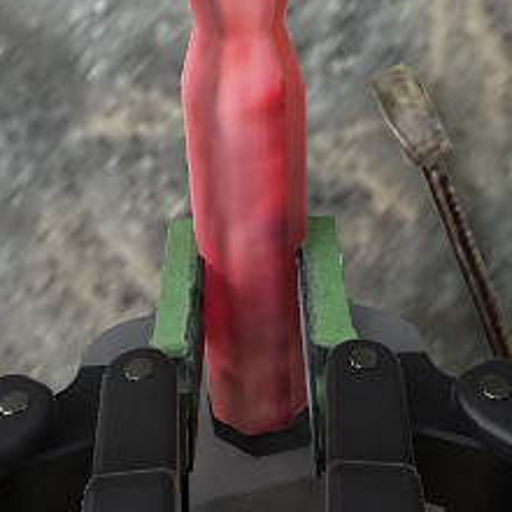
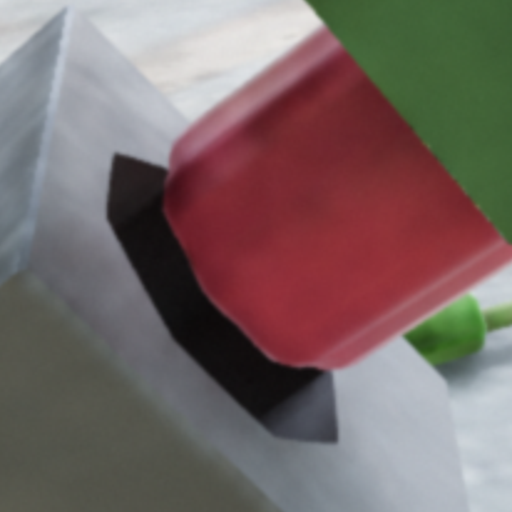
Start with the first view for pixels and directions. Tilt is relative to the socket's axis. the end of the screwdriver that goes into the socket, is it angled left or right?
left
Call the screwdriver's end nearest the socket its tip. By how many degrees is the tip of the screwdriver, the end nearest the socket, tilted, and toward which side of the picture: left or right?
3.6° to the left
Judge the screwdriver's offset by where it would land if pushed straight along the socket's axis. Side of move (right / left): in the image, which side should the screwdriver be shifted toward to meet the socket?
Right
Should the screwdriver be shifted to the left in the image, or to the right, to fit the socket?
It should be shifted to the right.
